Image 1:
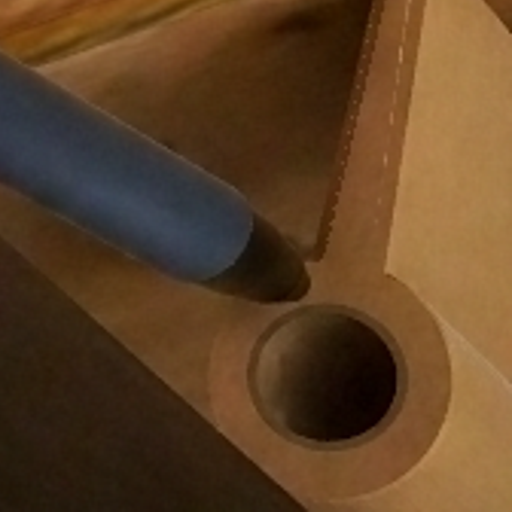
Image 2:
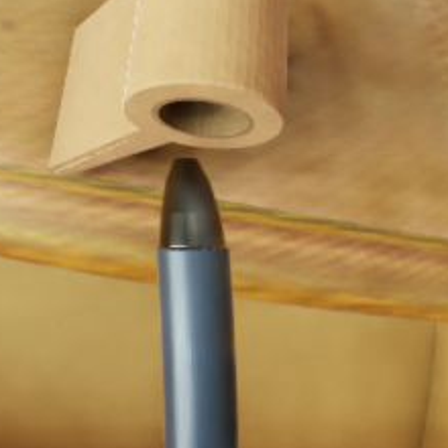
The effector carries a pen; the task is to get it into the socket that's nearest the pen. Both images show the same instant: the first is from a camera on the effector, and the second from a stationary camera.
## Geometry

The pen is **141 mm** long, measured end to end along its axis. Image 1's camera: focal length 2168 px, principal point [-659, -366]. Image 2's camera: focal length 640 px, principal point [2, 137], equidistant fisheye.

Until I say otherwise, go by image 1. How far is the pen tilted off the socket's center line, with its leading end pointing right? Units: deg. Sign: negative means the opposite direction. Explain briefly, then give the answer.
Leading end at [297, 286]
30 mm back along its center line: [58, 148]
If it were straight, that would be at [140, 146]
The difference has a component of 84.2 px left
At about 12.02 px/mm, that's 84.2 / 12.02 = 7.0 mm
Its rear end leans asin(7.0 / 30) = 13° that way, so its leading end points right
So: 13
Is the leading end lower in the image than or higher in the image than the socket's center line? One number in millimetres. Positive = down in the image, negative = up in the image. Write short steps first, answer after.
Leading end at [297, 286], socket at [325, 375]
Gap along the axis ≈ 3.1 mm
Pushed straight in, it lands at [311, 299]
Its miss has a component of 77.1 px up in the image
Scale that way ≈ 11.29 px/mm
Offset = 77.1 / 11.29 = 6.8 mm
So: -6.8
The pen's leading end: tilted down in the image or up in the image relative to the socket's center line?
down
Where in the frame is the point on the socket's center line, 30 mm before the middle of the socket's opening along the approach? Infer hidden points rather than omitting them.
[169, 242]
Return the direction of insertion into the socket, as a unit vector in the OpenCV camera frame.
[0.66, 0.53, 0.53]
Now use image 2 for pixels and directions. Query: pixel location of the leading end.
[184, 157]
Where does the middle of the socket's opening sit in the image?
[202, 119]
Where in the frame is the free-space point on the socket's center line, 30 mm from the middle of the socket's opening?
[168, 357]
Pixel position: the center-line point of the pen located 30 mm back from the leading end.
[199, 379]
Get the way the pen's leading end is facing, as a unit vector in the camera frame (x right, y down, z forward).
[-0.04, -0.97, 0.24]
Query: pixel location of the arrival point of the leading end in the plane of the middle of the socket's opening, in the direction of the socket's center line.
[187, 136]
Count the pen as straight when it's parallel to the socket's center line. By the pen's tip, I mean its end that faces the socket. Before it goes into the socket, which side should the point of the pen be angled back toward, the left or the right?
It should be angled back toward the right.
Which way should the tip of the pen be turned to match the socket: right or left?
Right
